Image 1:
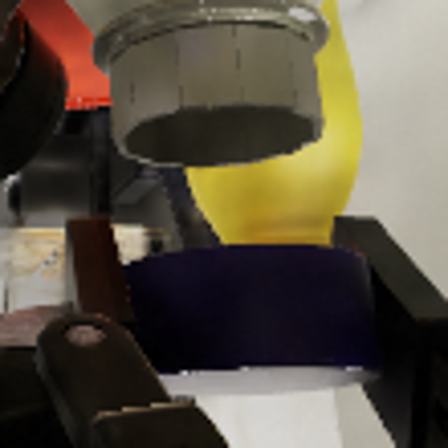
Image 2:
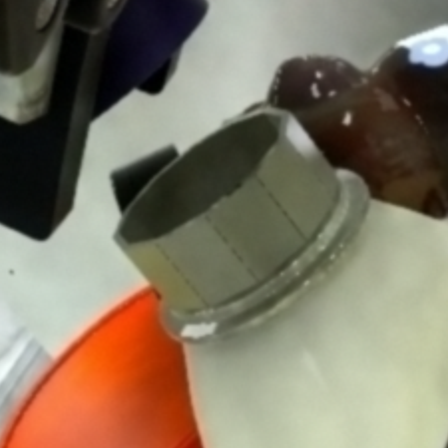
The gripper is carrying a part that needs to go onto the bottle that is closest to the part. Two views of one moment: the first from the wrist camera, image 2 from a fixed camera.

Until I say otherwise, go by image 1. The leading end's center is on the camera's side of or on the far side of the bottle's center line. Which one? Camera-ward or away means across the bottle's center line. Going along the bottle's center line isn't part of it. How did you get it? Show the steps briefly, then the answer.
Image 1: leading end at x=233, y=270, bottle at x=217, y=138
Image 2: leading end at x=106, y=84, bottle at x=197, y=176
Let g be the gap along the axis, d the offset away from image 1's camera, and s the offset to the right in image 1
s ≈ 0.4 mm
In image 1 it looks 20.8 mm out along the axis: 0.95 g + 0.3 d = 20.8
In image 2 it looks -2.0 mm across the axis (right is positive): -0.91 d - 0.42 s = -2.0
Solving: g = 21.3 mm, d = 2.0 mm
=> far side

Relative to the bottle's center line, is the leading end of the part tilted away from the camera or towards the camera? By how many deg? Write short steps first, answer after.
If it were straight, the part would be seen about 80° from end-on
It's seen about 78° from end-on
Its tail end leans 80 - 78 = 2° towards the camera, so its leading end points away from the camera
=> 2° away

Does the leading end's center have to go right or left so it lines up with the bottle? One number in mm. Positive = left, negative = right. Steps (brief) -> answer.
Leading end at x=233, y=270, bottle at x=217, y=138
Gap along the axis ≈ 21.2 mm
Pushed straight on, it lands at x=220, y=142
Its miss has a component of 2.4 px right
Scale that way ≈ 6.03 px/mm
Offset = 2.4 / 6.03 = 0.4 mm
=> 0.4
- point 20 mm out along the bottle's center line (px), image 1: x=230, y=260
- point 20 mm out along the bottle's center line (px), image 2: x=120, y=82
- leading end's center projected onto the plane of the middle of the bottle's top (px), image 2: x=187, y=183
